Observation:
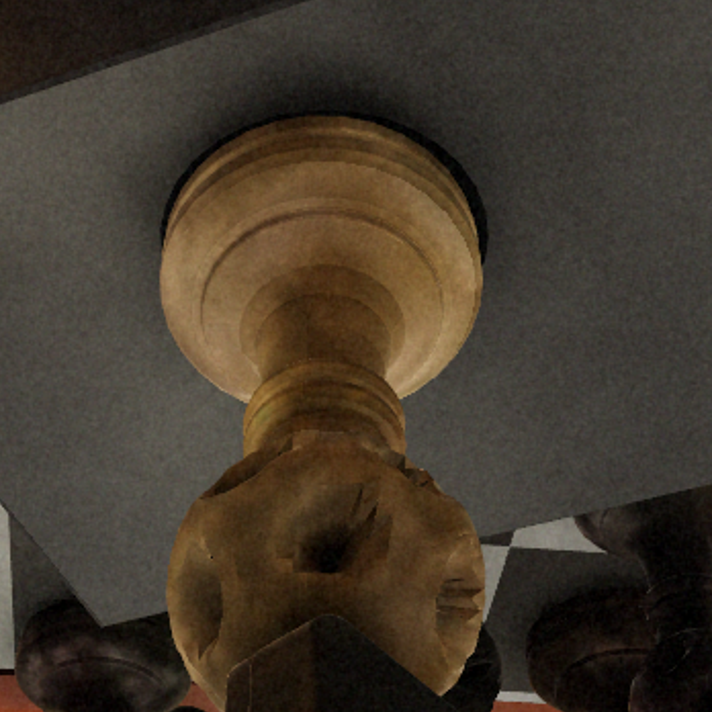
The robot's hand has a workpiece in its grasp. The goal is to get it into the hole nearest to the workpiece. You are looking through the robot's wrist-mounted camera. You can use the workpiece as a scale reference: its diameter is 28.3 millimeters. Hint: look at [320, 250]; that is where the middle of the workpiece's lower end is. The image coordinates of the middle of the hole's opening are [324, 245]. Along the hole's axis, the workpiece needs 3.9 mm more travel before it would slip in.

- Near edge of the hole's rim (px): [322, 109]
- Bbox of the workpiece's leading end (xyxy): [165, 110, 475, 374]
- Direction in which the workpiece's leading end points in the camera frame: [-0.01, -0.59, 0.80]
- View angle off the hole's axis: 40.4°
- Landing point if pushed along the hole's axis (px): [319, 223]
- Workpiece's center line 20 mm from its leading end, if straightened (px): [322, 410]
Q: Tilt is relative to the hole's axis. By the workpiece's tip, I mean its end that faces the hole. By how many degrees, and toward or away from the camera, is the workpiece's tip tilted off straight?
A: 8.4 degrees, away from the camera.
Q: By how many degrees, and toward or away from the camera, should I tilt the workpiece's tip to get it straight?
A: 8.4 degrees, toward the camera.
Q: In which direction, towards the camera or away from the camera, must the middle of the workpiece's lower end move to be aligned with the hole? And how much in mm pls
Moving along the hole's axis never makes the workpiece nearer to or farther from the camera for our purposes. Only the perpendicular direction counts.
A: 3 mm away
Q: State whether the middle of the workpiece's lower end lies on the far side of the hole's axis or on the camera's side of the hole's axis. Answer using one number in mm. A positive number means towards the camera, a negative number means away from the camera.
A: 3
